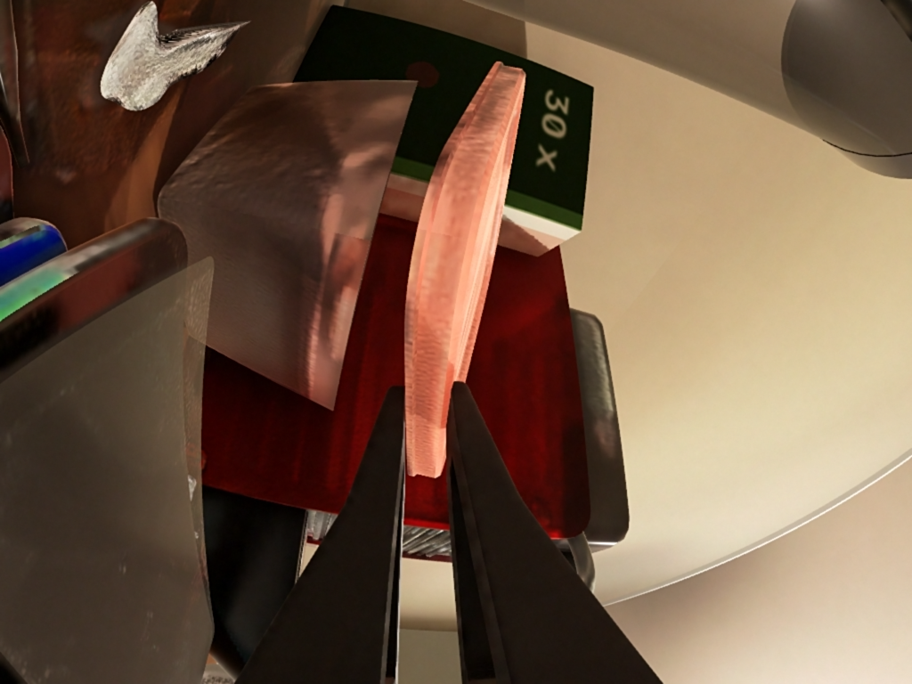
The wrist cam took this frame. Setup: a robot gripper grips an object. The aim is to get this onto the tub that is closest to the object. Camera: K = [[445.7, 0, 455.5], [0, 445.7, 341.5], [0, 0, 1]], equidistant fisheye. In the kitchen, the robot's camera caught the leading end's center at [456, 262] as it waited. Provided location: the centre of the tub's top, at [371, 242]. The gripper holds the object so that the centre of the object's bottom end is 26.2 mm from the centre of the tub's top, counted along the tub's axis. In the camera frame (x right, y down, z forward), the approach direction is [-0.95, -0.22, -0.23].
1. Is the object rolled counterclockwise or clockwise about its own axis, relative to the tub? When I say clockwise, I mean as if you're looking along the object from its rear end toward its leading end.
clockwise

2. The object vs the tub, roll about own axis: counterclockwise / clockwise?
clockwise

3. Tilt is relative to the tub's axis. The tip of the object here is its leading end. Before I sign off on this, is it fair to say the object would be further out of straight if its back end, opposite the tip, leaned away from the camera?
No

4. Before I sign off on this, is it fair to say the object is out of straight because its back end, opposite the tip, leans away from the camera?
No

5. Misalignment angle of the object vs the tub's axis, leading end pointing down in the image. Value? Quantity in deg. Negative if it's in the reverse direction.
3

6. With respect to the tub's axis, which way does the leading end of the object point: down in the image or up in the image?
down

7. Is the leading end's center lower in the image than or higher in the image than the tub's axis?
higher
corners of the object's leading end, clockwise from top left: [504, 48], [471, 275], [408, 496], [404, 216]
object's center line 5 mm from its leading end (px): [473, 265]
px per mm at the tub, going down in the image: 2.8
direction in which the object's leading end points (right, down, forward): [-0.97, -0.21, 0.07]
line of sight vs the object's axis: 84 degrees
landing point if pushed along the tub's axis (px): [371, 240]
